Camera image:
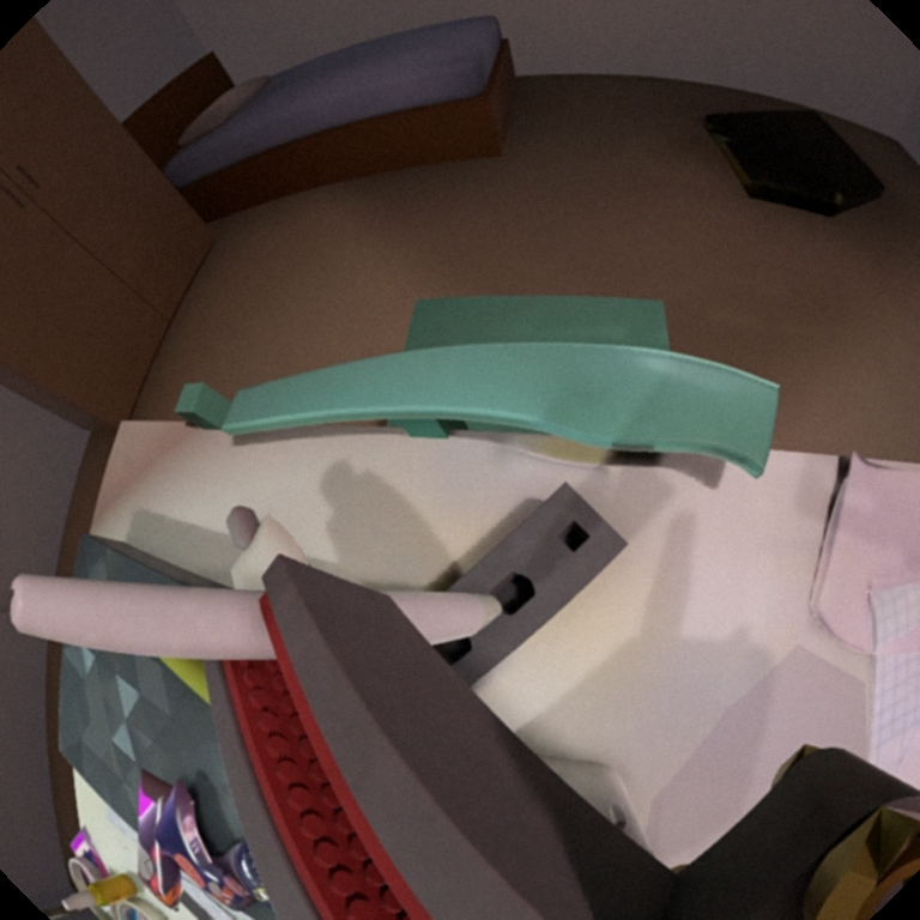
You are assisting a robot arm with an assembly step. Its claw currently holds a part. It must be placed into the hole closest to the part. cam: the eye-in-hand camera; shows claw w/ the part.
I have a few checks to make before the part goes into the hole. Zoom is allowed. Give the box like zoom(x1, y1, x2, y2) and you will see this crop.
zoom(410, 550, 580, 720)
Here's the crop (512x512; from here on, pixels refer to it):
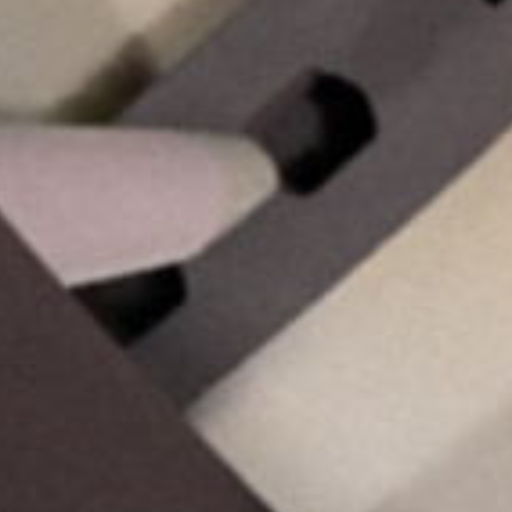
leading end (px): [243, 187]
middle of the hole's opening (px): [309, 130]
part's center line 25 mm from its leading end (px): [160, 197]
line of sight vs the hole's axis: 6°
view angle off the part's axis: 19°
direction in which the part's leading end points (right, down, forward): [0.40, 0.29, 0.87]
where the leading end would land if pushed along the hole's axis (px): [258, 185]
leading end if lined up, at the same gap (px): [297, 127]

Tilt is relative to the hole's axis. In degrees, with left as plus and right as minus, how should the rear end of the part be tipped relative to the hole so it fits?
-10°

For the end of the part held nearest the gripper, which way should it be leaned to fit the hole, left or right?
right

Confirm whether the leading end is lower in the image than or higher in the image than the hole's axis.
lower

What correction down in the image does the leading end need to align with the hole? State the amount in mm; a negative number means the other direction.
-7

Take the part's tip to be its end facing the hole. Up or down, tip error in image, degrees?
Up 2°

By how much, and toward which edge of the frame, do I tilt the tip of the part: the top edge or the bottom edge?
2° toward the bottom edge
